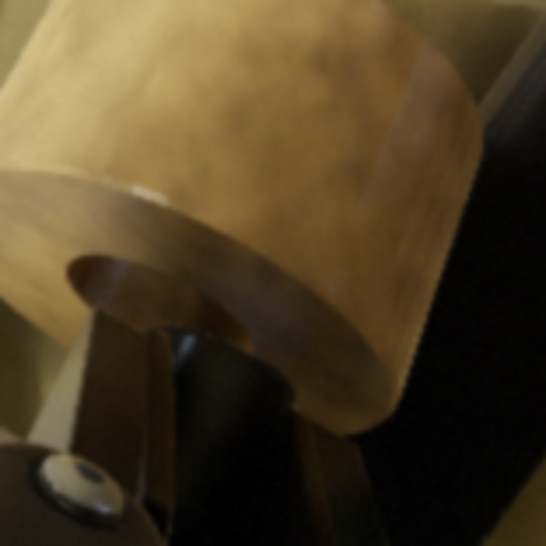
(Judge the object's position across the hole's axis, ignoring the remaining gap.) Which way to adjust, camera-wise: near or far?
Far.
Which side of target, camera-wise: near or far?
Near.
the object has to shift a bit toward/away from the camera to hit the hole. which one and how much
away, 3 mm
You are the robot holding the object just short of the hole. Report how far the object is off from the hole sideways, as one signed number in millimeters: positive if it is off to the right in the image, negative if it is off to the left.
+7 mm
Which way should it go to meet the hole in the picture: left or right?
Left
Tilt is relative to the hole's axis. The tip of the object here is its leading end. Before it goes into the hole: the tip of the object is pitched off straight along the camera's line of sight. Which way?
Toward the lens
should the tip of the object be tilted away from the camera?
yes
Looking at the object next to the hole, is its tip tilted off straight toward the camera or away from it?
Its tip is tilted off toward the camera.
